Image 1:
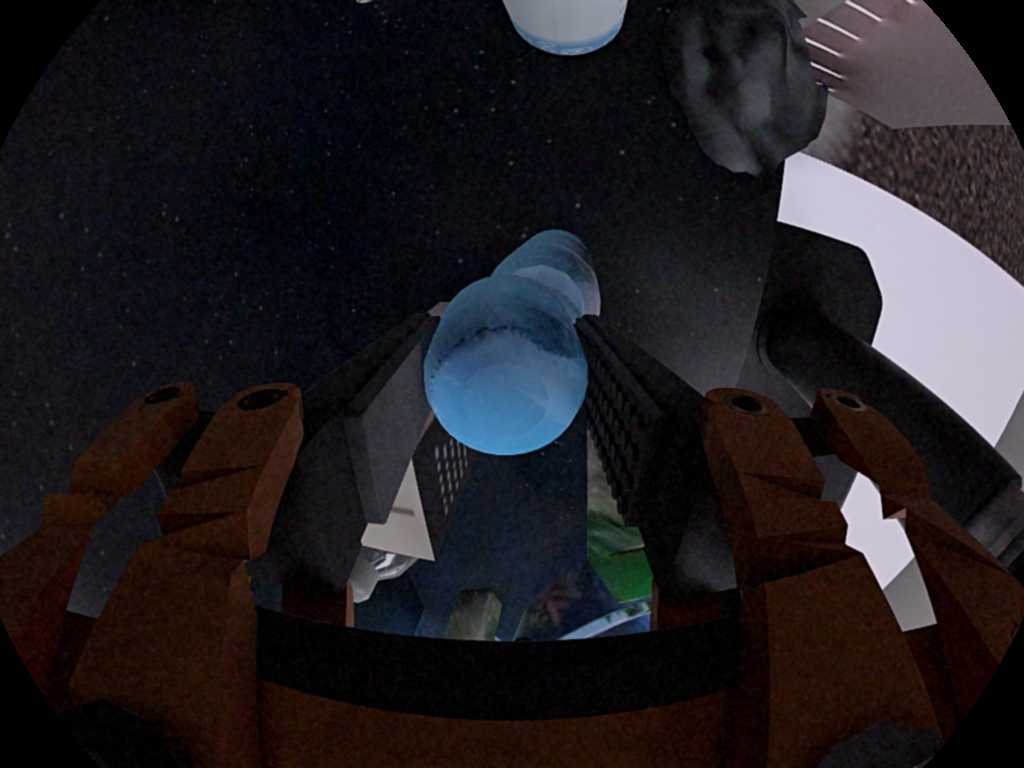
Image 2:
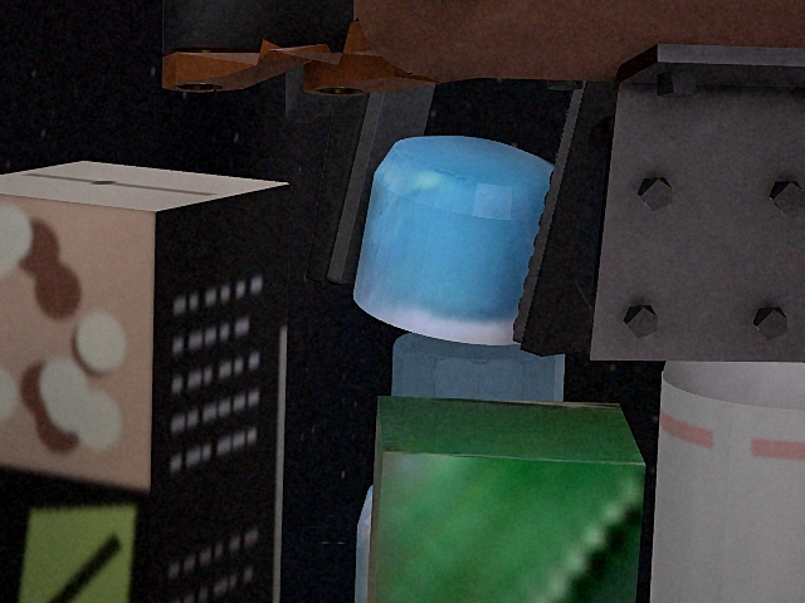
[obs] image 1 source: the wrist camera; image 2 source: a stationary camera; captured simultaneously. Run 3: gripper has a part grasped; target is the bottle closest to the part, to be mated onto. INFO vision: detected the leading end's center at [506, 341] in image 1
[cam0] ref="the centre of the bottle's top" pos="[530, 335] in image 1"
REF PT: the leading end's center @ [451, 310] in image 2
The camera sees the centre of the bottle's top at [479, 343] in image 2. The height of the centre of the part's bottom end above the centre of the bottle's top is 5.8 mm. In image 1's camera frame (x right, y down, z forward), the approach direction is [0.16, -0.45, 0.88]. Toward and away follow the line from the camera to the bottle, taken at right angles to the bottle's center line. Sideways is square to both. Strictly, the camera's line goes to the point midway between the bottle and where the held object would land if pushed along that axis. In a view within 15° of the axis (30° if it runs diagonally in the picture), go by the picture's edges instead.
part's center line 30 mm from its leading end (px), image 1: [505, 395]
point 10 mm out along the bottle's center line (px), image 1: [526, 348]
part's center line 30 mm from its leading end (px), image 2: [478, 161]
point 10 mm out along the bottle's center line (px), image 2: [481, 292]
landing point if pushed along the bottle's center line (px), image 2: [450, 339]
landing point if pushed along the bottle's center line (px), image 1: [509, 334]
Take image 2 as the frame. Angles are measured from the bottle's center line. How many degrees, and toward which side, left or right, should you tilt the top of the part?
8 degrees, left
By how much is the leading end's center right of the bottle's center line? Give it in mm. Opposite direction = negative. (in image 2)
-5.6
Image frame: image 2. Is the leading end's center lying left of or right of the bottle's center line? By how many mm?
left, 5.6 mm
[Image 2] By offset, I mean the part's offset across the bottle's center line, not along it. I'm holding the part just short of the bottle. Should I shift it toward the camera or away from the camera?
I should shift it toward the camera.
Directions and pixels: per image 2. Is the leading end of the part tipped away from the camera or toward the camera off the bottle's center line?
away
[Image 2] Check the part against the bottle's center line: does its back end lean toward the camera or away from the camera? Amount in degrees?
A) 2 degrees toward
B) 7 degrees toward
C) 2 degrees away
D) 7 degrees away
B
